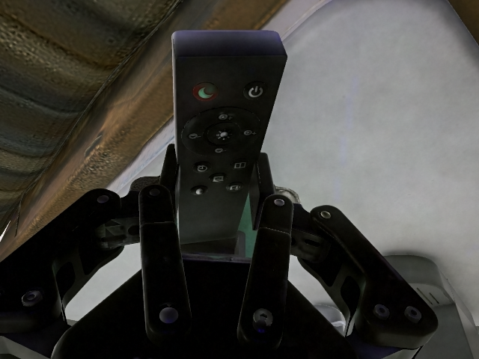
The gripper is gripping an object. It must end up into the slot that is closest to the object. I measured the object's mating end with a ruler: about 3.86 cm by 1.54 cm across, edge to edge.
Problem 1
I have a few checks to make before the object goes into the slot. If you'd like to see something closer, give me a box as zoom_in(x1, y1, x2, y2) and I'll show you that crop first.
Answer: zoom_in(110, 80, 350, 320)
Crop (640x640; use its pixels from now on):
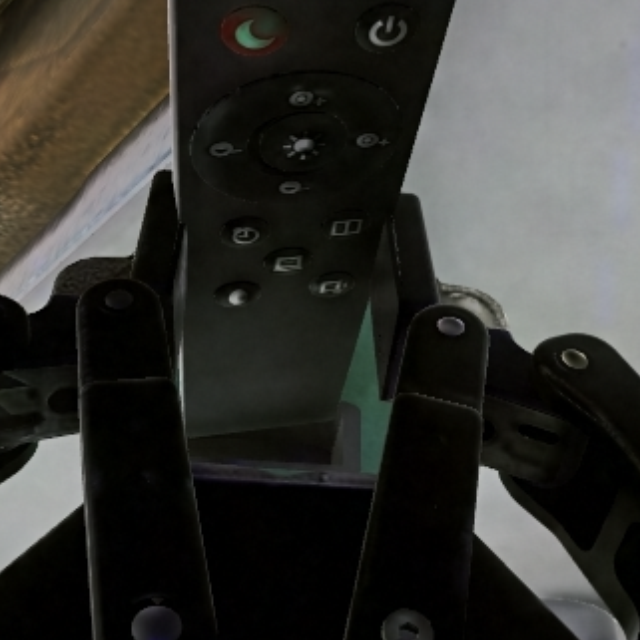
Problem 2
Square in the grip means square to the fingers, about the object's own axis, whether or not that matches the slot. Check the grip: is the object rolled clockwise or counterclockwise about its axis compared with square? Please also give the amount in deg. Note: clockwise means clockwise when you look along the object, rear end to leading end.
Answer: counterclockwise, 12 degrees
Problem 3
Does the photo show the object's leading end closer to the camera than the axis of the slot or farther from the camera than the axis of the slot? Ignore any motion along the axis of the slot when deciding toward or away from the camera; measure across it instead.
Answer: farther
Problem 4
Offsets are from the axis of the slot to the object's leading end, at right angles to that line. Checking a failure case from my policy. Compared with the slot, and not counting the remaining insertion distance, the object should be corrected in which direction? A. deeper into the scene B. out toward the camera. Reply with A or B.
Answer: B
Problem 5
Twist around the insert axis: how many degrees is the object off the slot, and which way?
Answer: 11°, counterclockwise
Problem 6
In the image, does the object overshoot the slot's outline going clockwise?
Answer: No.
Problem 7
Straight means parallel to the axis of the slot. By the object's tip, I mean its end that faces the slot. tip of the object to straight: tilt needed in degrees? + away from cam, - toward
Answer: -3°
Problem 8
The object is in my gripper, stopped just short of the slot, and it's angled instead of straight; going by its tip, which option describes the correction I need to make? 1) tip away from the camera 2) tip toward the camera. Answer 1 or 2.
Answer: 2
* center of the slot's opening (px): (264, 429)
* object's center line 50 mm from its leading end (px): (269, 303)
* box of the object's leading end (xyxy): [180, 372, 334, 439]
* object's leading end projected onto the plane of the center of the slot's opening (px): (257, 405)
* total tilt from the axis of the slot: 3 degrees
